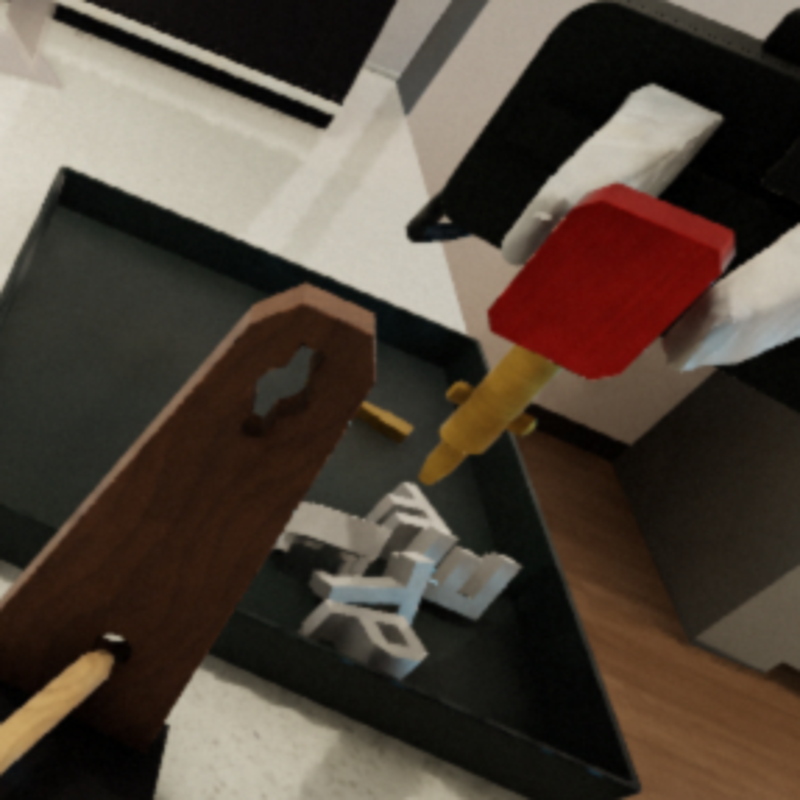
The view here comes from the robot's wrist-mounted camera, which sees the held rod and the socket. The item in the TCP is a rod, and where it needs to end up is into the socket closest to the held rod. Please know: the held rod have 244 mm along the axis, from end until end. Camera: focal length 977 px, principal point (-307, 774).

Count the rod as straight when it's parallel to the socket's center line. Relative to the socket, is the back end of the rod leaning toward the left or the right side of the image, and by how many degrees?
Toward the left side, 16 degrees

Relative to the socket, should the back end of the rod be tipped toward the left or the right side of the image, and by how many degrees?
Toward the right side, 16 degrees

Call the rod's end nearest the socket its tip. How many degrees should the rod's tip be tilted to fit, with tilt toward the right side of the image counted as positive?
-16°

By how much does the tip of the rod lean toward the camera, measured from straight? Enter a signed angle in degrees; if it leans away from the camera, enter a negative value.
-7°

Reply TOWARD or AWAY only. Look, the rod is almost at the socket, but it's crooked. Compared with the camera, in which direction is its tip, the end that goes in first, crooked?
AWAY
